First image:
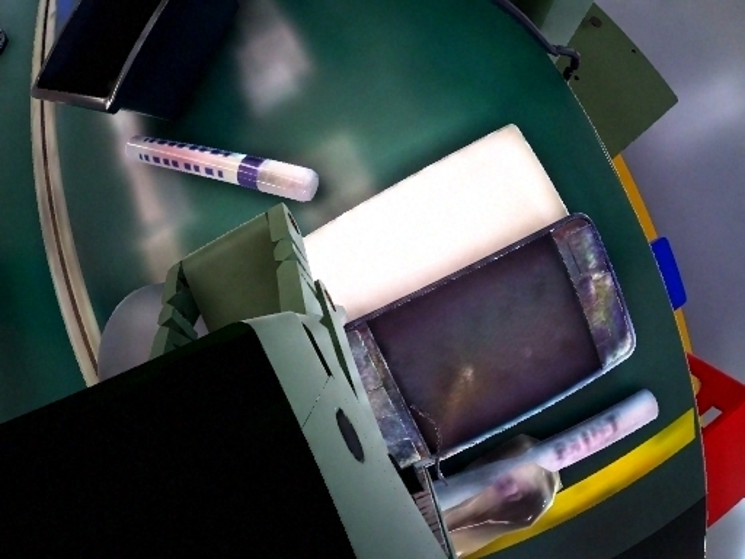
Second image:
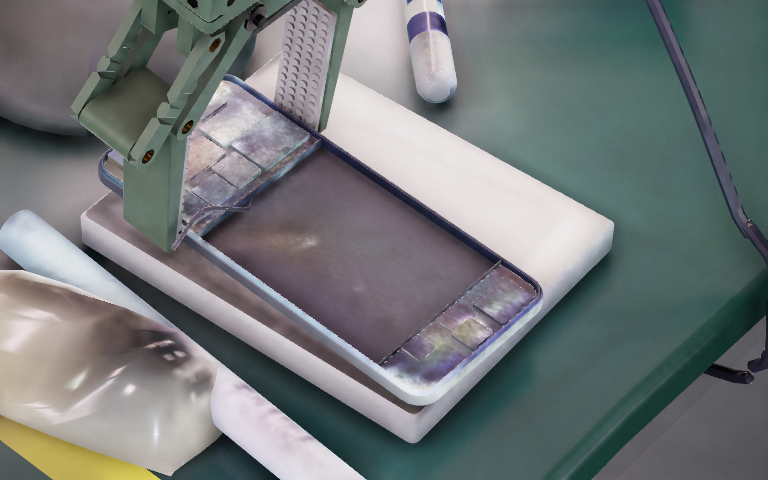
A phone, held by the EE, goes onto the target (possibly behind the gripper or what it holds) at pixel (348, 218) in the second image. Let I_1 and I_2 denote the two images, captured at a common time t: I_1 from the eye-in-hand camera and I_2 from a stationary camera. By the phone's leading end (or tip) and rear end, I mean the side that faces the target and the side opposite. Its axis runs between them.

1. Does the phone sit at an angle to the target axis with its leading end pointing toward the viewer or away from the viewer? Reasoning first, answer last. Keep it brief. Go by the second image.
Leading end at (316, 237)
20 mm back along its center line: (318, 201)
If it were straight, that would be at (317, 200)
The difference has a component of 1.0 px toward the viewer
At about 1.9 px/mm, that's 1.0 / 1.9 = 0.5 mm
Its rear end leans asin(0.5 / 20) = 1° that way, so its leading end points away from the viewer
=> Away
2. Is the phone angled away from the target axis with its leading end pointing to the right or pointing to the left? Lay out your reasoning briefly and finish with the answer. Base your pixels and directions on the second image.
Leading end at (316, 237)
20 mm back along its center line: (318, 201)
If it were straight, that would be at (317, 200)
The difference has a component of 1.9 px to the right
At about 2.68 px/mm, that's 1.9 / 2.68 = 0.7 mm
Its rear end leans asin(0.7 / 20) = 2° that way, so its leading end points to the left
=> Left
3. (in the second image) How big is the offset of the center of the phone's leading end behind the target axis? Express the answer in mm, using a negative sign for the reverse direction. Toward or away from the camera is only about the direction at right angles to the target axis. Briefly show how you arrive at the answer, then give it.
Leading end at (316, 237), target at (348, 218)
Gap along the axis ≈ 5.7 mm
Pushed straight on, it lands at (316, 248)
Its miss has a component of 30.7 px toward the viewer
Scale that way ≈ 1.88 px/mm
Offset = 30.7 / 1.88 = 16.3 mm
=> -16.3
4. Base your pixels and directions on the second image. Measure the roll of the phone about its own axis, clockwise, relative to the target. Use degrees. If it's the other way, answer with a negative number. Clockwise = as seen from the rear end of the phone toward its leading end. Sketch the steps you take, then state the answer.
Across its leading end, its midline runs from (156, 125) to (488, 358)
Matched to the target, that would run from (147, 132) to (496, 350)
So it's rolled about 3° clockwise
=> 3
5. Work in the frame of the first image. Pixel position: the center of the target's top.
(436, 322)
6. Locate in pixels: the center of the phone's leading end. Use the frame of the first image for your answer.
(459, 362)
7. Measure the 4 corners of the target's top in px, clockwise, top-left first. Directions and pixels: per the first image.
(228, 284), (514, 121), (630, 351), (353, 497)
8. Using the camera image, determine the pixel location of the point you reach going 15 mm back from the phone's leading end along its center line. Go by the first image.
(465, 370)
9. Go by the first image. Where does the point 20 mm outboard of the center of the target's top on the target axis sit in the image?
(439, 329)
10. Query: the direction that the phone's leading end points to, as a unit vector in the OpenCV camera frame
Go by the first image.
[0.08, 0.00, 1.00]
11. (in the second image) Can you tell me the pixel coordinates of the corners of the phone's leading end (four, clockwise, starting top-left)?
(87, 175), (222, 78), (552, 302), (421, 416)
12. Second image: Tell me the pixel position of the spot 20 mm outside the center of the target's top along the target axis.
(349, 181)
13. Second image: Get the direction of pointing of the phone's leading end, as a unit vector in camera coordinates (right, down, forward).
[-0.06, 0.67, 0.74]
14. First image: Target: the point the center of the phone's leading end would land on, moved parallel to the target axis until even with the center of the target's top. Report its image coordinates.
(458, 359)
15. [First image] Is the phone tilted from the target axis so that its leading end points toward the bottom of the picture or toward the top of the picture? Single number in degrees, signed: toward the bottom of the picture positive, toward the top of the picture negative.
1
